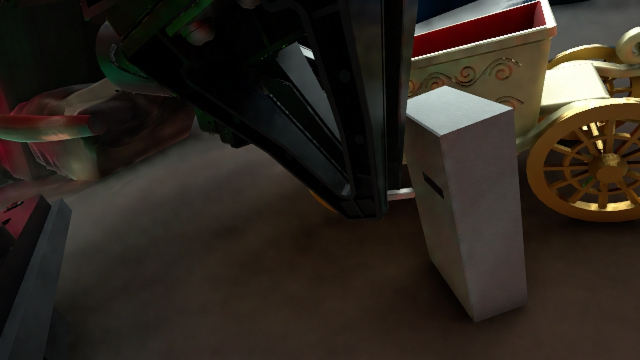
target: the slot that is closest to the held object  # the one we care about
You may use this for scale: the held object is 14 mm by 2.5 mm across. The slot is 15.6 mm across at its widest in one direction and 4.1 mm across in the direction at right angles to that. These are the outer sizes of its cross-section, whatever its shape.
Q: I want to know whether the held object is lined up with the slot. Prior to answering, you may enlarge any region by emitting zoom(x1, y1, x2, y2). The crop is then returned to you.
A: zoom(370, 140, 470, 240)
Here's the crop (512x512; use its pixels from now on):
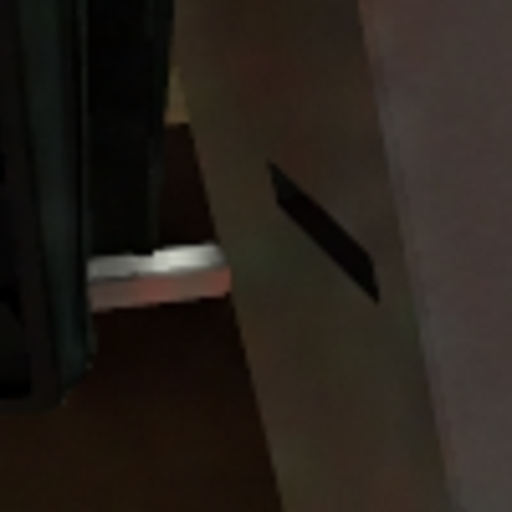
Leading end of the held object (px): (225, 268)
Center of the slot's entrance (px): (320, 228)
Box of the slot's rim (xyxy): [268, 160, 379, 305]
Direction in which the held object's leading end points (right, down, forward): [0.99, -0.11, 0.03]
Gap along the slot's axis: 6.8 mm
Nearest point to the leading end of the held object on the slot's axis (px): (223, 264)
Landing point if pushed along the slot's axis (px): (322, 232)
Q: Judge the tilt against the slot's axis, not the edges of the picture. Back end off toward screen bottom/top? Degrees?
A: Toward screen top, 13.3°
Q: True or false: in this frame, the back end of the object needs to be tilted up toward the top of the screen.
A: False
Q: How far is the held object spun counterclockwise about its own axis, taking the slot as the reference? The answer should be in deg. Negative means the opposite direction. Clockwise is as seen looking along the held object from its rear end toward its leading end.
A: -11.1
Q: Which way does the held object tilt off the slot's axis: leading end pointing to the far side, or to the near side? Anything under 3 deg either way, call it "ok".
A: Far side
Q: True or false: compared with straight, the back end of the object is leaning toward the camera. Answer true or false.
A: true
